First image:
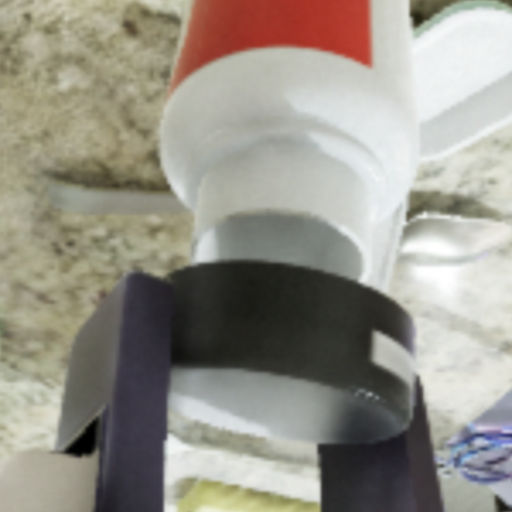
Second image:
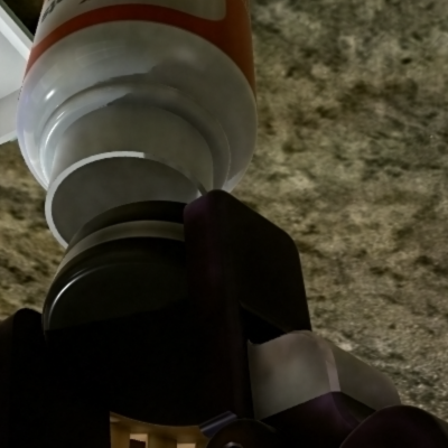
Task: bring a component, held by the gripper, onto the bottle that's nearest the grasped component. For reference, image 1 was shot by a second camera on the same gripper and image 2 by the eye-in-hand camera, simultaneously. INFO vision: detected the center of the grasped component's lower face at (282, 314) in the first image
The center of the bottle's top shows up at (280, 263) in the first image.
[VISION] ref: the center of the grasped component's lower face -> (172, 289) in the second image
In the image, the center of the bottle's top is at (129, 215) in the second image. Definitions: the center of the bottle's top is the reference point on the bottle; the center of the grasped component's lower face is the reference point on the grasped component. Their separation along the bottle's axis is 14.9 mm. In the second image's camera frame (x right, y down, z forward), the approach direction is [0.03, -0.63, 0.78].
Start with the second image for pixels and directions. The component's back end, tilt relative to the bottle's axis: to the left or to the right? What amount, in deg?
8 deg left
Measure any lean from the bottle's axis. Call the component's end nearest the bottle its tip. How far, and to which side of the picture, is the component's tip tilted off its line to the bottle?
8° to the right
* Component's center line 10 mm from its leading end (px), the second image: (162, 329)
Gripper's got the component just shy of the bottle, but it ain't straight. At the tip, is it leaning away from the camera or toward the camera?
Away
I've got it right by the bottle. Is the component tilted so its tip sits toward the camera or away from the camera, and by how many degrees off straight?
Tip away from the camera, 6°
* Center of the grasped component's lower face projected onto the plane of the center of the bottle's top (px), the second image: (174, 228)
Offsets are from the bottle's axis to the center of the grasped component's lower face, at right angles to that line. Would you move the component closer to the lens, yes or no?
Yes
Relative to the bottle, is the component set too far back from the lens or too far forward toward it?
Too far back from the lens, 2.8 mm.
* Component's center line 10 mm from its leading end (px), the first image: (273, 379)
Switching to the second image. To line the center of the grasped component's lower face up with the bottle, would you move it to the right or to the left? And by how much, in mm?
8.6 mm left
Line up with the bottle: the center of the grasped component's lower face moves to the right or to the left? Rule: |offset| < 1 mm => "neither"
Left
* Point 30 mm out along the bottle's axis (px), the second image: (117, 346)
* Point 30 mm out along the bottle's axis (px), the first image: (268, 434)
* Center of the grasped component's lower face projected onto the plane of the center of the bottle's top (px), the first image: (287, 233)
